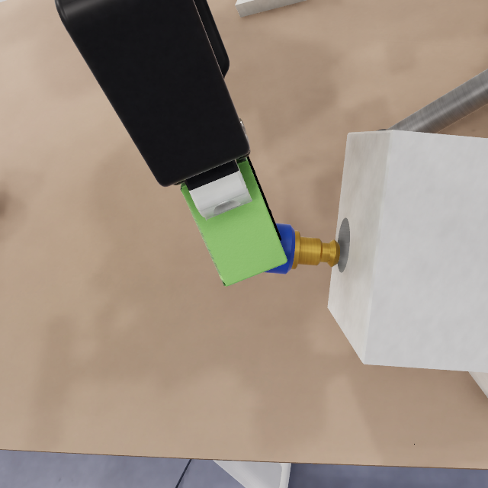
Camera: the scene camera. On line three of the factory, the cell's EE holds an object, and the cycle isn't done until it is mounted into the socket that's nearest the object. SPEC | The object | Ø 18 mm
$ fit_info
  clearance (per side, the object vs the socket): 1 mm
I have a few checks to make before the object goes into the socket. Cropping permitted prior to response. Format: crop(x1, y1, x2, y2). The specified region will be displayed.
crop(240, 200, 380, 340)
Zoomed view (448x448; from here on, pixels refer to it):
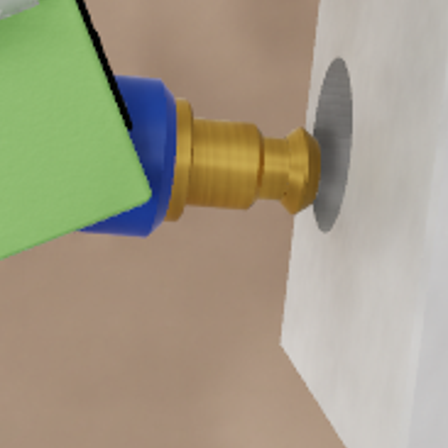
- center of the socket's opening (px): [330, 145]
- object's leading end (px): [313, 172]
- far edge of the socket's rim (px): [312, 144]
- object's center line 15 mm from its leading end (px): [182, 160]
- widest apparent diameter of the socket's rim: 176 px
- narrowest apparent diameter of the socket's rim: 39 px
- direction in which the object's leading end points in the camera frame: [0.99, 0.09, 0.08]
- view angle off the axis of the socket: 77°
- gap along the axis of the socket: 1 mm
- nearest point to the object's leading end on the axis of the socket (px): [317, 144]
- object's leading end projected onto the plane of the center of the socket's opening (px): [326, 173]
